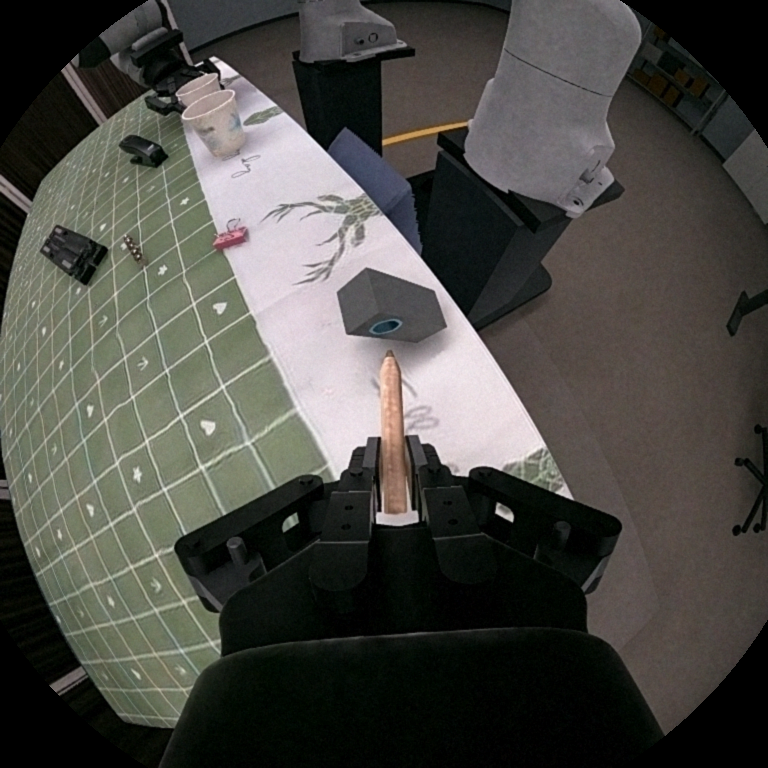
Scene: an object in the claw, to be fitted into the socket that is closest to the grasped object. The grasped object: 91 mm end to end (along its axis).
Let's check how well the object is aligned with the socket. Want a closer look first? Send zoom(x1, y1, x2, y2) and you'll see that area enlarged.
zoom(280, 260, 460, 440)
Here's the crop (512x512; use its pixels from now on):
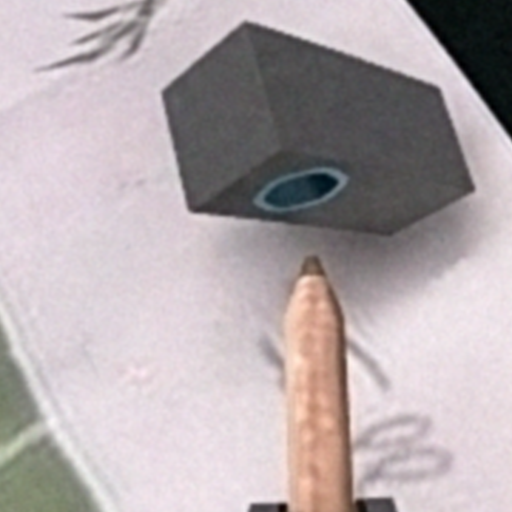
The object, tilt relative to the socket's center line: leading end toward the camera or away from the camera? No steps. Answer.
away
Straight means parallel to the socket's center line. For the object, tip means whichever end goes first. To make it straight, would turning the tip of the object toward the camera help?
Yes
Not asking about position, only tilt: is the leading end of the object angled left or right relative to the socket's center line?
right
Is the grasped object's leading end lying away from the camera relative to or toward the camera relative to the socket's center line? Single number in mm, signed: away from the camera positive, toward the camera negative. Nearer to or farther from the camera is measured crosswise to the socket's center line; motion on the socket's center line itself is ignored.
-11.4
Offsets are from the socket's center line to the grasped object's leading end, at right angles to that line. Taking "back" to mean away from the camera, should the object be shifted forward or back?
back
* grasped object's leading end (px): (311, 258)
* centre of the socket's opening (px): (301, 190)
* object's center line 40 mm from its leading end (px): (319, 451)
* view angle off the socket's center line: 68.2 deg
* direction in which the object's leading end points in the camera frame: [-0.03, -0.95, 0.32]
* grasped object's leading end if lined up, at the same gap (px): (323, 271)
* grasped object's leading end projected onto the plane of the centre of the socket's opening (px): (288, 173)
